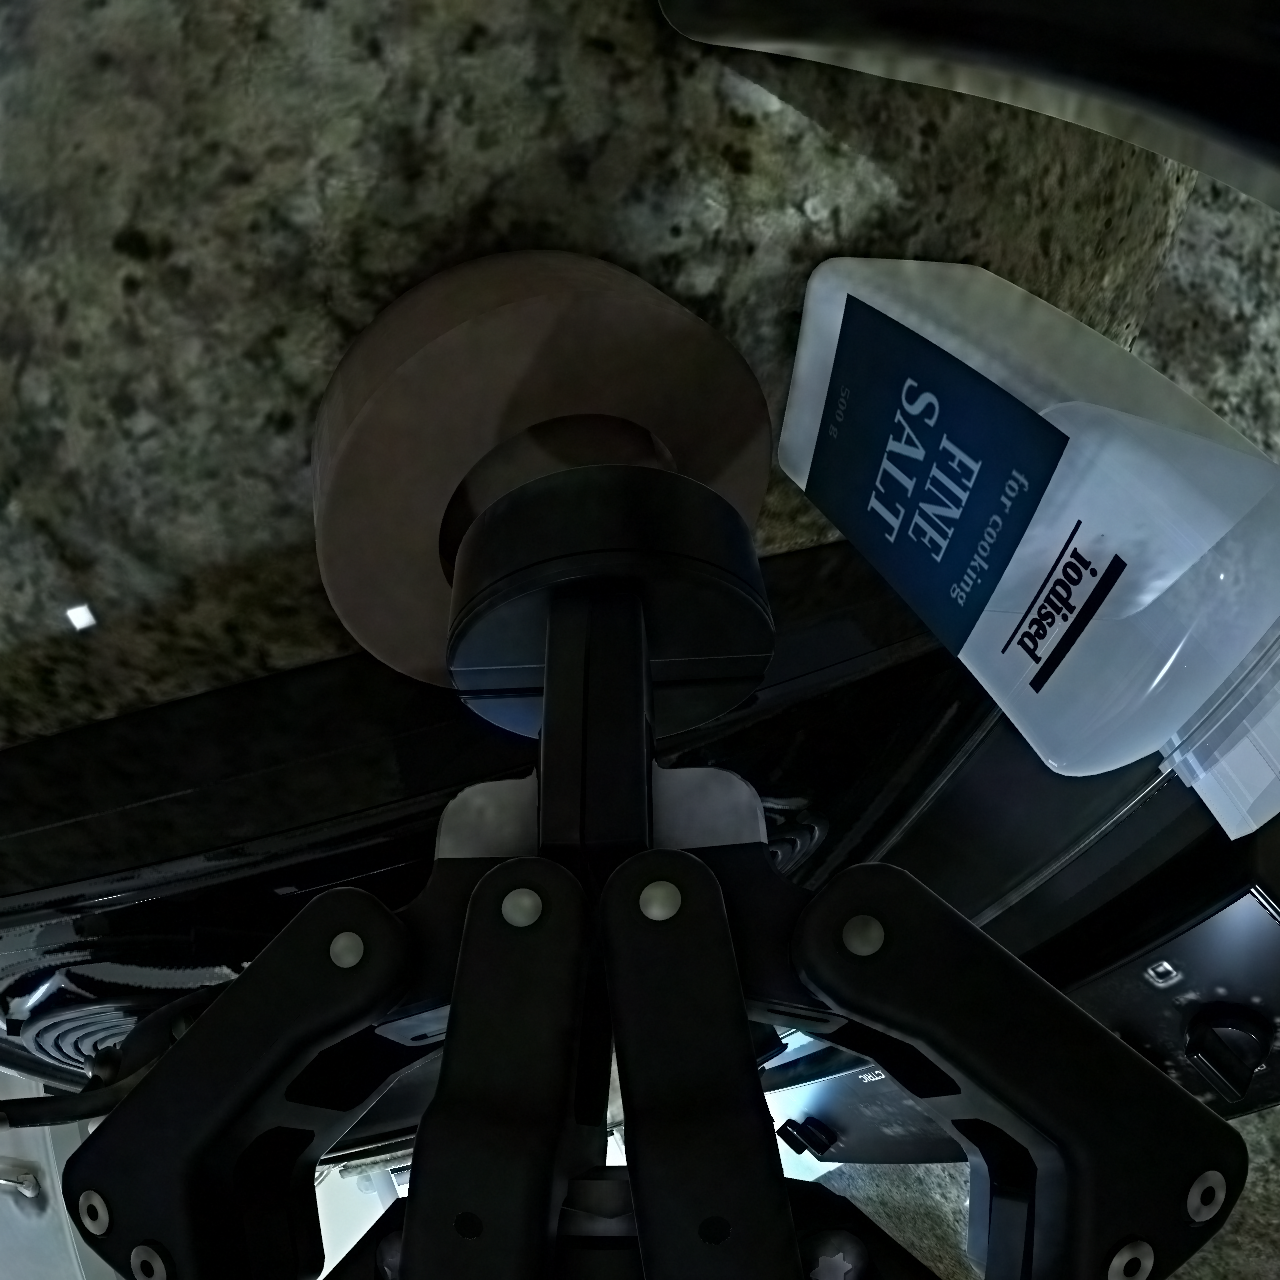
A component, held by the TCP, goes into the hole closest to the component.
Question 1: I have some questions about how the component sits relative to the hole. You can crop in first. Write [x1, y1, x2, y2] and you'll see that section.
[280, 230, 840, 790]
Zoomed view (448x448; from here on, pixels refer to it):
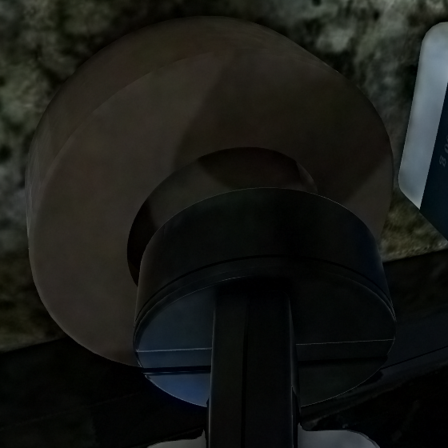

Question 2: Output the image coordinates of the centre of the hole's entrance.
(228, 239)

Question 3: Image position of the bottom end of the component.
(260, 276)

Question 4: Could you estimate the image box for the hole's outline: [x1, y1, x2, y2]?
[127, 147, 320, 315]

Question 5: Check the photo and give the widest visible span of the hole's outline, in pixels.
206

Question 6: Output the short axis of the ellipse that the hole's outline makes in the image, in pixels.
153

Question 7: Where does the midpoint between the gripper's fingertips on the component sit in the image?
(259, 327)

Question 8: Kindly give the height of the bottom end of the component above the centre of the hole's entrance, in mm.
24

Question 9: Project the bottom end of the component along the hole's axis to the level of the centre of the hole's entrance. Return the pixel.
(225, 218)

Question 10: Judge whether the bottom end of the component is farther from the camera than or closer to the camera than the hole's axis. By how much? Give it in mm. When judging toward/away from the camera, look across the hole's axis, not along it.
7 mm closer

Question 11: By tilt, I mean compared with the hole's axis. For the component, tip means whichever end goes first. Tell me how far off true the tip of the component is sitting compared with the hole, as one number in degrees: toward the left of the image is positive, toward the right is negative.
-20°
